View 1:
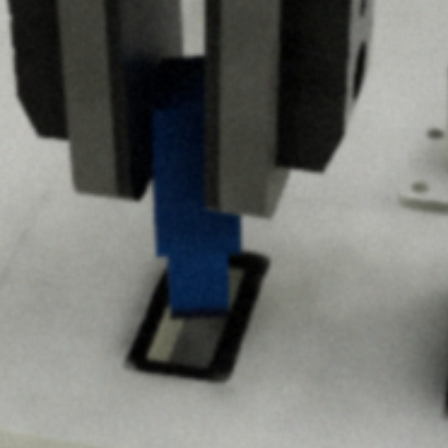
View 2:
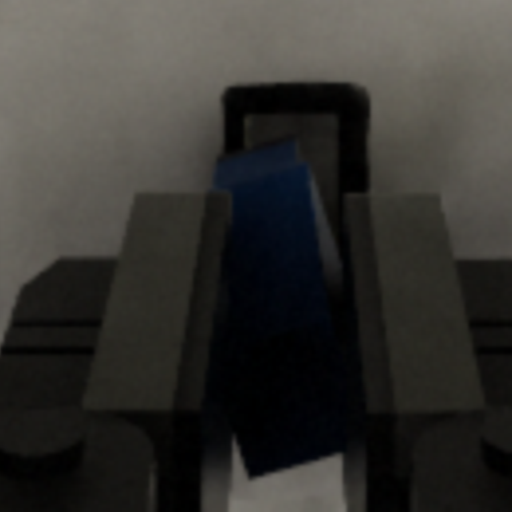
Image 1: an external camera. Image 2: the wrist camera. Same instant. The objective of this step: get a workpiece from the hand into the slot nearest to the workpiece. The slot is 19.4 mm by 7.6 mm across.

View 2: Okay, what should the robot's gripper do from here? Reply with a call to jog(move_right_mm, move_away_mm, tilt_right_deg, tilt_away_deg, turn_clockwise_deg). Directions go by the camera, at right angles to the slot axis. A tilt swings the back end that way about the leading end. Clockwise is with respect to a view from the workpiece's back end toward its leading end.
jog(0.2, 0.5, 0, -2, 17)
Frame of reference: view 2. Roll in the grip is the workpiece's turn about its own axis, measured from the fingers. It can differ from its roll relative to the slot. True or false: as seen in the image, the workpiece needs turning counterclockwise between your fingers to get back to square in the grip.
False
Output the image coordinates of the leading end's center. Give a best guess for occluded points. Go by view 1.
[195, 266]
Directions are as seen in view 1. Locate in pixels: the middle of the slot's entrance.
[196, 310]
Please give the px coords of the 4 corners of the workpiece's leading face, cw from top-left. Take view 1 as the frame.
[164, 218], [219, 215], [228, 317], [170, 319]
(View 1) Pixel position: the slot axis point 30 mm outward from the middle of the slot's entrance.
[192, 95]
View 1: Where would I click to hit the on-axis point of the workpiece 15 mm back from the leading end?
[193, 161]
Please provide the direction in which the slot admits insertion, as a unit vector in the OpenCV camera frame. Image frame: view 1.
[0.10, 0.79, 0.60]
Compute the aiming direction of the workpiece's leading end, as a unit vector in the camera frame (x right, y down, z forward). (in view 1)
[0.11, 0.77, 0.63]
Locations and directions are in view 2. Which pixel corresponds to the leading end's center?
[289, 248]
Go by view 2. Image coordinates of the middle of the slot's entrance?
[292, 225]
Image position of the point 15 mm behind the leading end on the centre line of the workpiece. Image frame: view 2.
[289, 331]
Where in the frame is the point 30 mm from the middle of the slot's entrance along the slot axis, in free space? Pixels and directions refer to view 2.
[289, 385]
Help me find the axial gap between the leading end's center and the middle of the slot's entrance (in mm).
6.2
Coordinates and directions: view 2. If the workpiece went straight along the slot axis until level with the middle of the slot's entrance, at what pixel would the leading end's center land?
[290, 220]
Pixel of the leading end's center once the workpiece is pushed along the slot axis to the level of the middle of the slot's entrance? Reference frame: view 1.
[196, 307]
